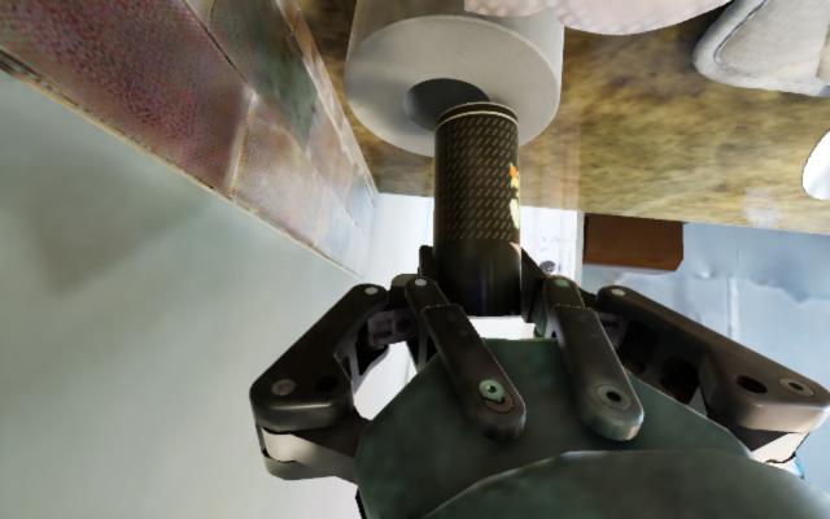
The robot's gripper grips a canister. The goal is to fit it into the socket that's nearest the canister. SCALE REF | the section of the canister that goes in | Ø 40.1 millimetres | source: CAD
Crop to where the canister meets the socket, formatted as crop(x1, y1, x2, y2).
crop(260, 0, 670, 410)
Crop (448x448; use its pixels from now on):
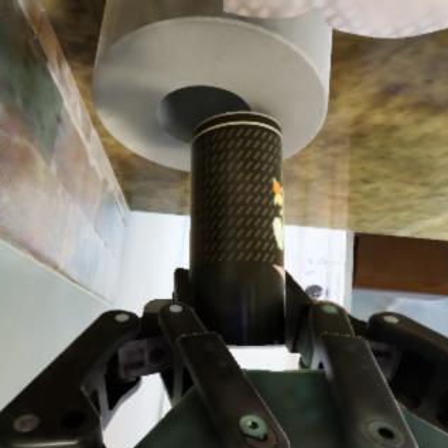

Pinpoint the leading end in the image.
(235, 136)

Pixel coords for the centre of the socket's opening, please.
(204, 119)

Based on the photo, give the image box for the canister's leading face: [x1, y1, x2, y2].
[190, 110, 281, 156]

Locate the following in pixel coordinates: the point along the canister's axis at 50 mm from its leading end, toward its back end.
(236, 247)

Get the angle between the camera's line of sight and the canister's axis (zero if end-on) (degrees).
62.1°

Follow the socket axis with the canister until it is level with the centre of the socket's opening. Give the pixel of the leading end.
(235, 130)

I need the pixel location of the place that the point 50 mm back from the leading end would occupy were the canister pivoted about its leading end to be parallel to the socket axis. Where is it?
(223, 244)

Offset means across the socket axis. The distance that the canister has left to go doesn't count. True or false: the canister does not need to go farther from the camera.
True

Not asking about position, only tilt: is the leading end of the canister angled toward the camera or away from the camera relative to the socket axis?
toward

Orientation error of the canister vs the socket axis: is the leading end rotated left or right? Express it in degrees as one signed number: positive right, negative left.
-6.7
